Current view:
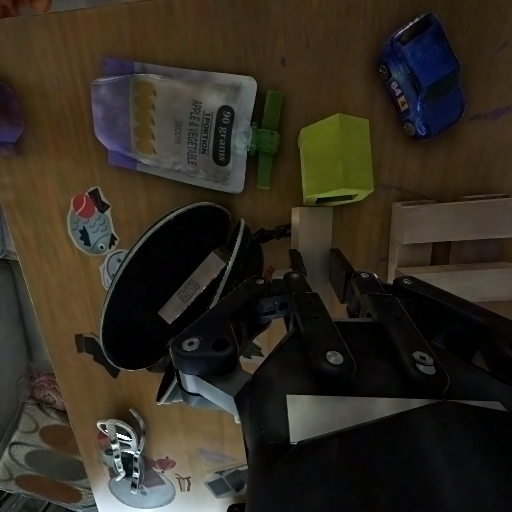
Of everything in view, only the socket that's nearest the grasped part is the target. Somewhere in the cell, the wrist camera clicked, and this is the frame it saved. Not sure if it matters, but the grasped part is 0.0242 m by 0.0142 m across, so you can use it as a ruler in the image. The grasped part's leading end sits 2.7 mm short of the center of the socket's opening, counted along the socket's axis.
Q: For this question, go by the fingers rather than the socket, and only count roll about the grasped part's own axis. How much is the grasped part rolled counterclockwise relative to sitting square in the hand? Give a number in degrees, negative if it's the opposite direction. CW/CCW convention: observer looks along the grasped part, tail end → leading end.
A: -15
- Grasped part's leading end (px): (311, 207)
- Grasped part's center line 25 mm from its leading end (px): (310, 243)
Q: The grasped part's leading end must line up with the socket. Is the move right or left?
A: Right
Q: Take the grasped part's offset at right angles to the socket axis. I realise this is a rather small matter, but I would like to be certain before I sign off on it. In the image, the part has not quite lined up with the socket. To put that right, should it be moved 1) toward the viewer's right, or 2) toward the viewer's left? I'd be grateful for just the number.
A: 1
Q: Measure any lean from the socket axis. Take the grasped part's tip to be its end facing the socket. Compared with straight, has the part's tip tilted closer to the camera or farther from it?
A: Closer to the camera.
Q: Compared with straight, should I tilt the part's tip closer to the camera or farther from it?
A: Farther from the camera.
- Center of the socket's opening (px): (335, 199)
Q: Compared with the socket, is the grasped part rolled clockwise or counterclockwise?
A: Clockwise
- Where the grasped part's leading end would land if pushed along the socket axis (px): (311, 203)
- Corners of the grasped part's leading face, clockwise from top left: (291, 207), (299, 206), (333, 207), (322, 207)
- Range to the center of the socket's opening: 16.6 cm
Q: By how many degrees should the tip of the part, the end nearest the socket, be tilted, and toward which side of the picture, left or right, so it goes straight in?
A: 6° to the left
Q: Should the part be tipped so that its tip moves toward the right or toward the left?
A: Its tip should move toward the left.
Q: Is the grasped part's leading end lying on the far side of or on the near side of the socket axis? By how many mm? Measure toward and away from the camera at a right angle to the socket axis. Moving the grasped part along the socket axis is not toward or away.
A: Can't tell exactly from this view: probably between 1.0 mm to the far side and 13.0 mm to the far side. I'd look again from closer, or from another side.
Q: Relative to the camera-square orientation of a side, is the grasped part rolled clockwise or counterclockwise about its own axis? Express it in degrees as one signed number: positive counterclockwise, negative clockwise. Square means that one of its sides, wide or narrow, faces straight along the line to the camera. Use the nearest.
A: -26
